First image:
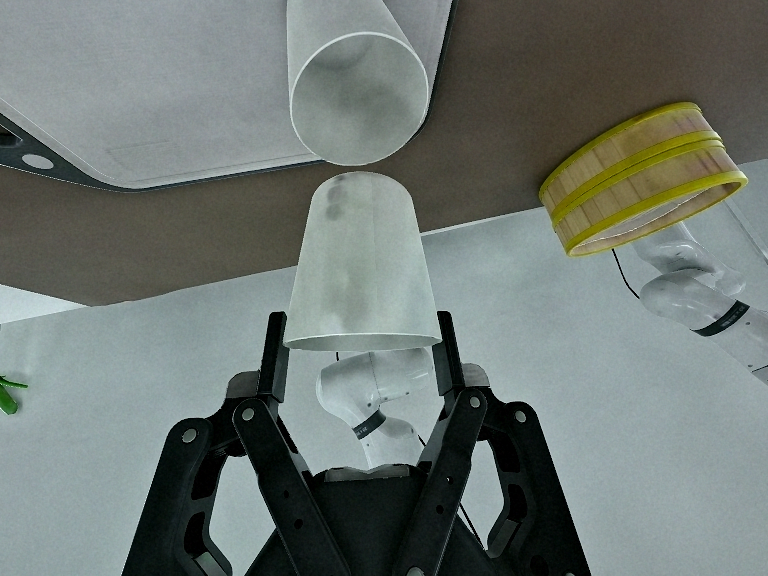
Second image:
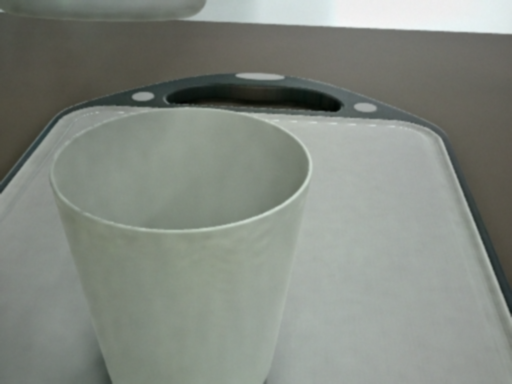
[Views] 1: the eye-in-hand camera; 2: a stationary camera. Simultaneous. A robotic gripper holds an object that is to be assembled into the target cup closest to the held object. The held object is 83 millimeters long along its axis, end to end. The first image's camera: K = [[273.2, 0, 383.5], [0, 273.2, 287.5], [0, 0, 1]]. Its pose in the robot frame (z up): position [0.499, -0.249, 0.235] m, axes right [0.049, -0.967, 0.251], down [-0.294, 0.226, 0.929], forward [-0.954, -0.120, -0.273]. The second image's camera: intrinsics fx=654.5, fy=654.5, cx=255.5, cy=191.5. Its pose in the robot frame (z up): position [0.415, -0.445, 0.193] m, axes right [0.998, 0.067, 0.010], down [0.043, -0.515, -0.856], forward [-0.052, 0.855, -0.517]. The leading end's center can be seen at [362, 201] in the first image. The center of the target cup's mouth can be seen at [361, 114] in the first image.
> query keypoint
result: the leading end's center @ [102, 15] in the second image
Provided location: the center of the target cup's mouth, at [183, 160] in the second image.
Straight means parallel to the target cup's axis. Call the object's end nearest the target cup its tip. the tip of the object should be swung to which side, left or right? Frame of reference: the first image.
left

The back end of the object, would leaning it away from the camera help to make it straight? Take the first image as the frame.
Yes

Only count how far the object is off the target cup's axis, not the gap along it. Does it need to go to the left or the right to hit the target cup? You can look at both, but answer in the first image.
right

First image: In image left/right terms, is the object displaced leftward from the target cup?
Yes

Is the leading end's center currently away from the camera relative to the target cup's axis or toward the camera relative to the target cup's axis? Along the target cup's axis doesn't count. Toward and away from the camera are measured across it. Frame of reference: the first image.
away

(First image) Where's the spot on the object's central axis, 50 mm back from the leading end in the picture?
[363, 282]

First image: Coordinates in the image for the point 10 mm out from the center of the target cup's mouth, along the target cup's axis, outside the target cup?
[366, 127]

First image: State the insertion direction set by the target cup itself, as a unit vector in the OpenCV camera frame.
[-0.25, -0.93, 0.27]

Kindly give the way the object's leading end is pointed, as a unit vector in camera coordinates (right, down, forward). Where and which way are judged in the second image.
[-0.04, 0.95, 0.31]

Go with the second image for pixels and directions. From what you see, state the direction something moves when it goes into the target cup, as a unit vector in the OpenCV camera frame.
[-0.01, 0.86, 0.52]

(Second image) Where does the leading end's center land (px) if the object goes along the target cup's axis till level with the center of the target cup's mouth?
[116, 143]

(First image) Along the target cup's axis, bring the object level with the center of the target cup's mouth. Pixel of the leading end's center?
[348, 148]

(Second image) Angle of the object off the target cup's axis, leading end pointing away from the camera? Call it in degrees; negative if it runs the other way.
-12
